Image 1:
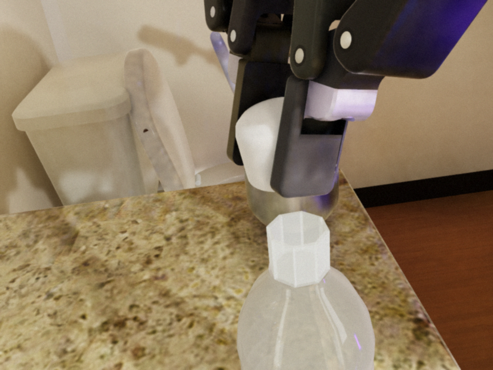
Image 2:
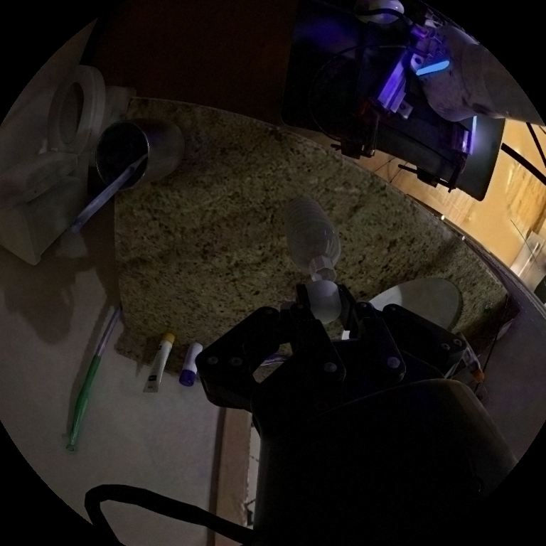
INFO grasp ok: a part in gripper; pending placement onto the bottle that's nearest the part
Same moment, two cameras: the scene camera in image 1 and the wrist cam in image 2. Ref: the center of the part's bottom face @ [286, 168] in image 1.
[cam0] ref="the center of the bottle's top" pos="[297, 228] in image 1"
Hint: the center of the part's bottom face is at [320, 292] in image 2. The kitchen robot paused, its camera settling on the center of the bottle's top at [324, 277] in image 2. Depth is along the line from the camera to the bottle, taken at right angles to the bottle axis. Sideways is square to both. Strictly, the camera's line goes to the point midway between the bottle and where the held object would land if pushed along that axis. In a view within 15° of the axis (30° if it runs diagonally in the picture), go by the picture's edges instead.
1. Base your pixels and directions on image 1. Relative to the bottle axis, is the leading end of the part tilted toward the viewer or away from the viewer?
away
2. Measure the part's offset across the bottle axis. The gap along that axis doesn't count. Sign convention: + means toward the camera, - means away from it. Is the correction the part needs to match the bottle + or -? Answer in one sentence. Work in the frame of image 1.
The correction is +.
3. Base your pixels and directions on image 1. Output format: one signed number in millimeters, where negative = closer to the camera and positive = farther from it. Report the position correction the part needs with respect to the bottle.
-7.1
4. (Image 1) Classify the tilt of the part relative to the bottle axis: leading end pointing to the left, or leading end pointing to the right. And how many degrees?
right, 9 degrees
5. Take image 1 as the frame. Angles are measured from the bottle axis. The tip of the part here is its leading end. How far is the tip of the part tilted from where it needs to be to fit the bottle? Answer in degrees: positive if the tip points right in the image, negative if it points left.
+9°
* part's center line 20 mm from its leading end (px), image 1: [273, 119]
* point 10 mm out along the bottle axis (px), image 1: [296, 205]
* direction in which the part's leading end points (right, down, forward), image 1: [0.25, 0.81, 0.54]
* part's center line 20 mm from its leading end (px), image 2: [323, 312]
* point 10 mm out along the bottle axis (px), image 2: [326, 284]
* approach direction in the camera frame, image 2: [0.00, -0.58, 0.82]
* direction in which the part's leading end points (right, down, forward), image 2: [0.02, -0.70, 0.71]
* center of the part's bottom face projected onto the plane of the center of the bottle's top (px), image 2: [316, 276]
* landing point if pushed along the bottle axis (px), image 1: [289, 218]
